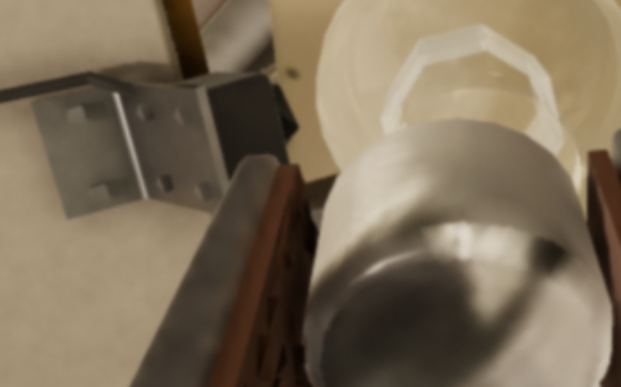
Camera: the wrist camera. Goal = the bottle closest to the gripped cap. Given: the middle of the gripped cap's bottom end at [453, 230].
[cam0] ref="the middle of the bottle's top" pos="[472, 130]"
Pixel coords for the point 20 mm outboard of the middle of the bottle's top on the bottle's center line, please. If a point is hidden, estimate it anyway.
[480, 180]
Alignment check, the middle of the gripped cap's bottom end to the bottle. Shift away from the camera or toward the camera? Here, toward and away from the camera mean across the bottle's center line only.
toward
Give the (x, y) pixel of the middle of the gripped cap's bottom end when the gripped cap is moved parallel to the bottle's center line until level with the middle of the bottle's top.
[451, 186]
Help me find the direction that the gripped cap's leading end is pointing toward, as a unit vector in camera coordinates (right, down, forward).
[-0.07, -0.48, 0.87]
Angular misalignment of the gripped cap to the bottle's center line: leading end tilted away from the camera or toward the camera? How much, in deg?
toward, 15°
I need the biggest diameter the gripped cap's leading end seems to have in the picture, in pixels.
260 px
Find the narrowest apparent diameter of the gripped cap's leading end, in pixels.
206 px
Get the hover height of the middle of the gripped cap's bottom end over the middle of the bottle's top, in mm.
15.2 mm
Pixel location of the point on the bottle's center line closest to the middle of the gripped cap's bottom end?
[478, 166]
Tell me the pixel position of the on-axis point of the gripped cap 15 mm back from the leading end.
[459, 325]
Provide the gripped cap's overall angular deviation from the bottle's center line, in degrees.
15°
